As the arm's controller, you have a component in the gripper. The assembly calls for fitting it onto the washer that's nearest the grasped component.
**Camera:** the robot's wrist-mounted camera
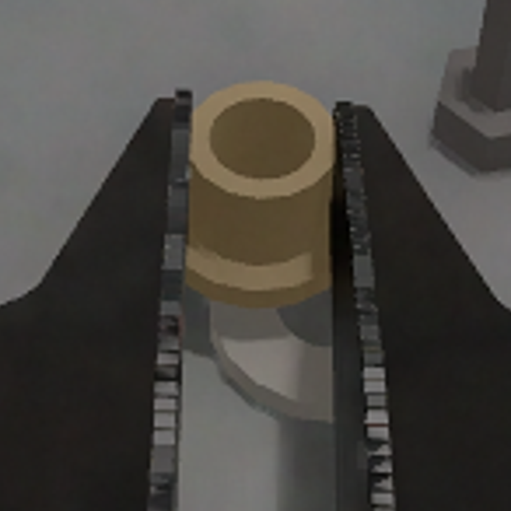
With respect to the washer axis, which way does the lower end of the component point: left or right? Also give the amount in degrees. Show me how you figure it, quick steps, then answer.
Lower end at x=257, y=224
10 mm back along its center line: x=262, y=128
If it were straight, that would be at x=265, y=130
The difference has a component of 2.8 px left
At about 15.52 px/mm, that's 2.8 / 15.52 = 0.2 mm
Its top leans asin(0.2 / 10) = 1° that way, so its lower end points right
Answer: 1° right
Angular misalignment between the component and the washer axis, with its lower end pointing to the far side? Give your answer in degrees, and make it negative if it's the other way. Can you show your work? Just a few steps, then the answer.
Lower end at x=257, y=224
10 mm back along its center line: x=262, y=128
If it were straight, that would be at x=265, y=130
The difference has a component of 1.7 px to the far side
At about 11.94 px/mm, that's 1.7 / 11.94 = 0.1 mm
Its top leans asin(0.1 / 10) = 1° that way, so its lower end points to the near side
Answer: -1
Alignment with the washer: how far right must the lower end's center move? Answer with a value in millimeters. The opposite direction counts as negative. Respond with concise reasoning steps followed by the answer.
Lower end at x=257, y=224, washer at x=328, y=304
Gap along the axis ≈ 3.5 mm
Pushed straight on, it lands at x=255, y=255
Its miss has a component of 77.7 px left
Scale that way ≈ 14.66 px/mm
Offset = 77.7 / 14.66 = 5.3 mm
Answer: 5.3
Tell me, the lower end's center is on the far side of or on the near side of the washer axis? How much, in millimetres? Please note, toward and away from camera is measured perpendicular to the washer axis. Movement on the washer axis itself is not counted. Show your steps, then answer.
Lower end at x=257, y=224, washer at x=328, y=304
Gap along the axis ≈ 3.5 mm
Pushed straight on, it lands at x=255, y=255
Its miss has a component of 41.4 px to the far side
Scale that way ≈ 11.96 px/mm
Offset = 41.4 / 11.96 = 3.5 mm
Answer: 3.5 mm to the far side
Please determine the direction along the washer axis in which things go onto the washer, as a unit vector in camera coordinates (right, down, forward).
[-0.08, 0.70, 0.71]
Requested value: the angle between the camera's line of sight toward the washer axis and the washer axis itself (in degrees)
36
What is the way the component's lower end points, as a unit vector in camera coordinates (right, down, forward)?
[-0.06, 0.71, 0.70]
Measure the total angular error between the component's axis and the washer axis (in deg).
1
